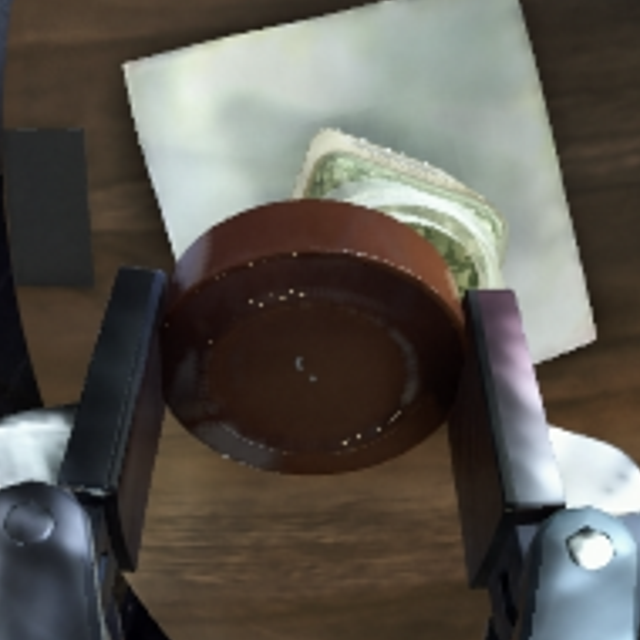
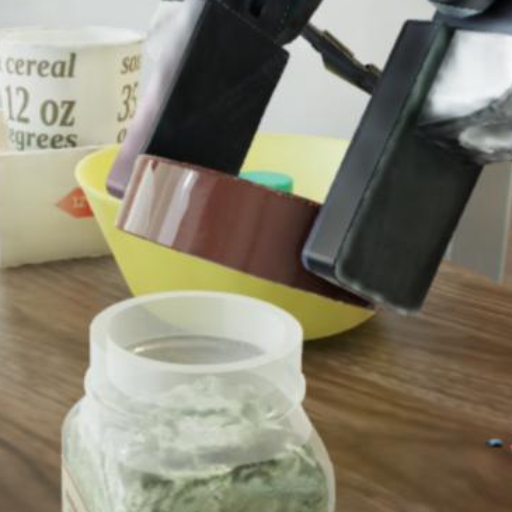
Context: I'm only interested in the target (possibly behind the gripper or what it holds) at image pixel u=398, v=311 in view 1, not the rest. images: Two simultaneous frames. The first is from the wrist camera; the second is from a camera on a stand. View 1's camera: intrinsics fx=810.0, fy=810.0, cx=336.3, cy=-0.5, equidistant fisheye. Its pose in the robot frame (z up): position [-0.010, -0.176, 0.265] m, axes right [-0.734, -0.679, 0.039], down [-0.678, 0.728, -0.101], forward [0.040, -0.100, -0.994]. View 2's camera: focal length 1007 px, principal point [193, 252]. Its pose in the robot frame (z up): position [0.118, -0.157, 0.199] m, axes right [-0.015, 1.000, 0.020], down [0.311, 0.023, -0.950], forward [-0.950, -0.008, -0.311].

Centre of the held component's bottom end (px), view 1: [311, 323]
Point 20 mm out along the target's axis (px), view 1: [414, 348]
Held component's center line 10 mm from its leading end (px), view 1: [312, 368]
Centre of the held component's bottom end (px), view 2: [246, 268]
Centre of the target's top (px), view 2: [196, 327]
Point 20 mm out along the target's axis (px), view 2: [198, 219]
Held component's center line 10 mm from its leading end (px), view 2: [265, 209]
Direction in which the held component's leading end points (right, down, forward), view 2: [-0.31, 0.95, 0.03]
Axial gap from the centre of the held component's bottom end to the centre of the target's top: 15.7 mm
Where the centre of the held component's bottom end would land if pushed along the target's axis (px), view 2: [243, 358]
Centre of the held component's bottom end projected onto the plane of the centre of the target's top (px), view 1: [310, 296]
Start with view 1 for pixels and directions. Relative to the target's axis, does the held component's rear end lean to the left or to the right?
Left
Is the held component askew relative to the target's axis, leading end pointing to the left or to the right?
Right
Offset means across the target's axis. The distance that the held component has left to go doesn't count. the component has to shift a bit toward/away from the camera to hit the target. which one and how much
away, 6.0 mm
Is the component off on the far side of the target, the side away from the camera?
No
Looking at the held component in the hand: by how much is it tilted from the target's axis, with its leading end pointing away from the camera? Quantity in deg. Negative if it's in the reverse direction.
-23
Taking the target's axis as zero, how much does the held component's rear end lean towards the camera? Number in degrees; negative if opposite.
-23
